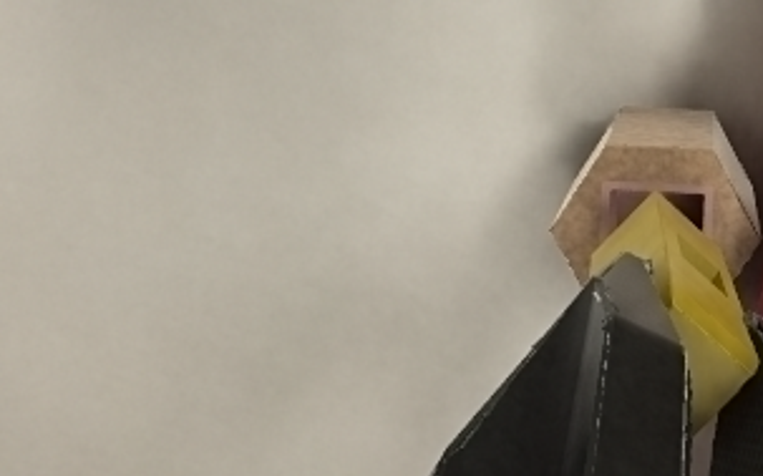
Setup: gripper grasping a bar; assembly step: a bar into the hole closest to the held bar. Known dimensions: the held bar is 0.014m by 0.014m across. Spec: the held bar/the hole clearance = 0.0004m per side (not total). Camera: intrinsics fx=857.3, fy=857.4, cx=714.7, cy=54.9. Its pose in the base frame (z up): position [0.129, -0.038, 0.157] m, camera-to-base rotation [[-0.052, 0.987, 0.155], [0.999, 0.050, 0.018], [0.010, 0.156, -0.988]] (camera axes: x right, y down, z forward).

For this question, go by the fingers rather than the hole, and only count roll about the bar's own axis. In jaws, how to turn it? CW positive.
-15°
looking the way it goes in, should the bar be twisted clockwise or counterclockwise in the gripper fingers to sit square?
counterclockwise
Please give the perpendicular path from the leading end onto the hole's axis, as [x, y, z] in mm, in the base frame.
[-0.2, -0.4, 0.0]
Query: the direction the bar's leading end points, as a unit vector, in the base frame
[0.04, -0.11, -0.99]
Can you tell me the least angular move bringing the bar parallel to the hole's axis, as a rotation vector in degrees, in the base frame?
[6, 2, 0]
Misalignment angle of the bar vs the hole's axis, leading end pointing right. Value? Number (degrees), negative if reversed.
-6
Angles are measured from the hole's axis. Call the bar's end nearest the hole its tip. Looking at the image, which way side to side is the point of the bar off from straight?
Left
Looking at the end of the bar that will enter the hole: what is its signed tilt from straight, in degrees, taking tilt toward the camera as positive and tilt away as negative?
-3°
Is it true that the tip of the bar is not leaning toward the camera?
Yes
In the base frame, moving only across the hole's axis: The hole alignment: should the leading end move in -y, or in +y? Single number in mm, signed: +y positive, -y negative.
0
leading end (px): (656, 252)
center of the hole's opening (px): (655, 236)
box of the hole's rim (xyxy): [607, 189, 705, 283]
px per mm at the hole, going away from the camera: 6.1
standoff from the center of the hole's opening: 6 mm
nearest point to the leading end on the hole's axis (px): (653, 251)
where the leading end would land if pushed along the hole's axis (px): (658, 238)
